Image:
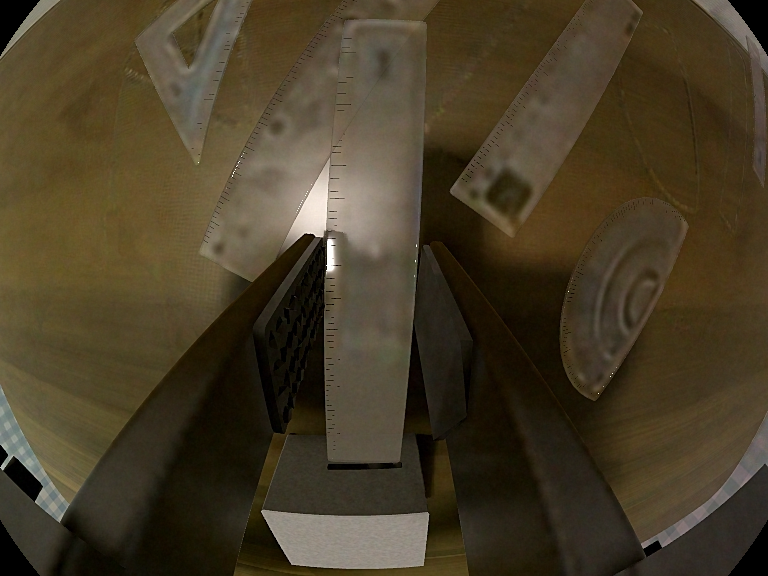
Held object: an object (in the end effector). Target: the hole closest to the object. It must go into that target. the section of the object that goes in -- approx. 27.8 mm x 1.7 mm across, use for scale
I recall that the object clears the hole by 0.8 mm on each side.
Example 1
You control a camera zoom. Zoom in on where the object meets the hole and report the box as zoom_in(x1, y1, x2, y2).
zoom_in(190, 180, 500, 490)
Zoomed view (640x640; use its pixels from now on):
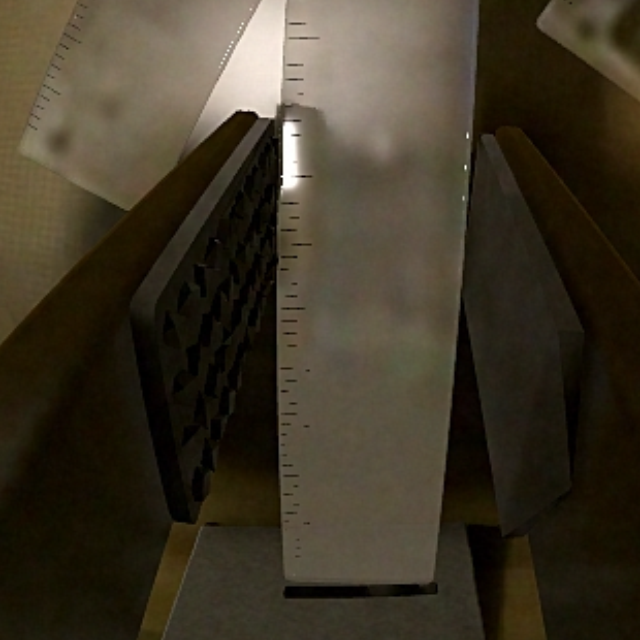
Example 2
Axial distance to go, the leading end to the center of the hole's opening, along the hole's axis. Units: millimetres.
2.9 mm
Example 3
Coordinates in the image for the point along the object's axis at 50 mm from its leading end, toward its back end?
(366, 340)
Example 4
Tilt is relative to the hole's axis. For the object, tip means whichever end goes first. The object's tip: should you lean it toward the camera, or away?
away
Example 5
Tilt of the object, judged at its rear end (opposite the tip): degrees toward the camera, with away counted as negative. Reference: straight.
-3°
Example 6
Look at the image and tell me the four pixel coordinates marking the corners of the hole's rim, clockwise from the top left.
(284, 585), (437, 582), (438, 594), (282, 597)
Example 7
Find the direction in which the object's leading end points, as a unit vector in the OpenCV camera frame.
[-0.05, 0.98, 0.18]
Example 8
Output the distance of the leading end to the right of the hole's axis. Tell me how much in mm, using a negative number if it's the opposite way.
-0.2
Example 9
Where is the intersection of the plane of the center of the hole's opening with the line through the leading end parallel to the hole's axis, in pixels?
(359, 593)
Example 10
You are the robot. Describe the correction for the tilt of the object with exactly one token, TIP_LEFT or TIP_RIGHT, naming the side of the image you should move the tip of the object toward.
TIP_RIGHT
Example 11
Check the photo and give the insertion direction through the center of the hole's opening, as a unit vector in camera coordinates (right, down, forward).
[0.04, 0.97, 0.25]
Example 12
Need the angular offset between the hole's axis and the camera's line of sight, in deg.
43°
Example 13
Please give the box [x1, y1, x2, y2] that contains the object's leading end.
[286, 575, 429, 587]
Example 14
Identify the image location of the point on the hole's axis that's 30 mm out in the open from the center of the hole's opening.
(345, 470)
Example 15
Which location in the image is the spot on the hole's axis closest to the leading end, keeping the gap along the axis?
(358, 581)
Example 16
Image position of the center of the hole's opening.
(360, 591)
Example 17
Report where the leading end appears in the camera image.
(358, 583)
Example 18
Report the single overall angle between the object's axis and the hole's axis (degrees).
7°
